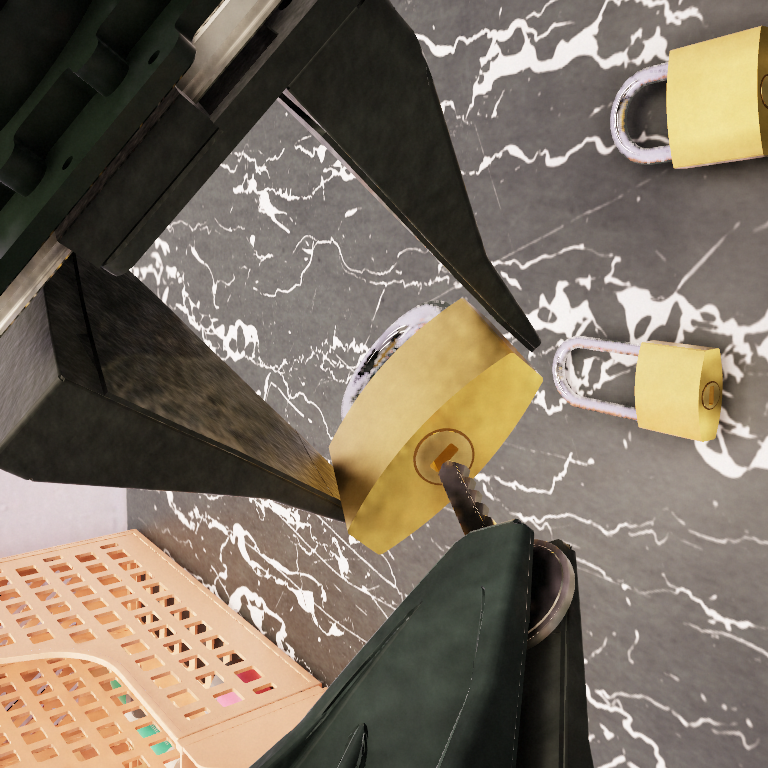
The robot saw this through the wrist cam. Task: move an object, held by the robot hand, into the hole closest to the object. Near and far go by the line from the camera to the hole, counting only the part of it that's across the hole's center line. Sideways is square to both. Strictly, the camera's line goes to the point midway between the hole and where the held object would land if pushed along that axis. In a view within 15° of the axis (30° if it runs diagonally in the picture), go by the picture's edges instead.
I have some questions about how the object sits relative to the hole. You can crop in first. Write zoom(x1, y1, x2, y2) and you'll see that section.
zoom(370, 390, 550, 570)
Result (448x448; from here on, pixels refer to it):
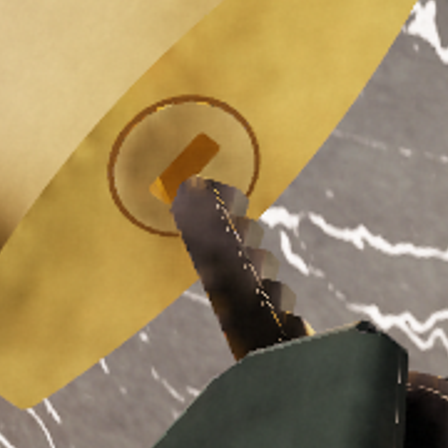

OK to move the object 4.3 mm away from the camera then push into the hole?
Not yet. Tilt the object's tail end 11° towards the camera, pivoting on its leading end. Roll it 10° counterclockwise, as seen from its tail end. Then make that move, and push it straight in.

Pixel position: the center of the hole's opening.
[184, 168]

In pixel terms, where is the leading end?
[190, 187]

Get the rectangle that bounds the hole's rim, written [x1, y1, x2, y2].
[146, 129, 223, 206]

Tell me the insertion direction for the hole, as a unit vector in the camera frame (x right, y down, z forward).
[-0.16, -0.34, 0.93]

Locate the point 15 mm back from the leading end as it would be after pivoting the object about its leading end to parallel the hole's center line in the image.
[243, 287]

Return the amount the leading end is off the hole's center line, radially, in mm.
4.3 mm
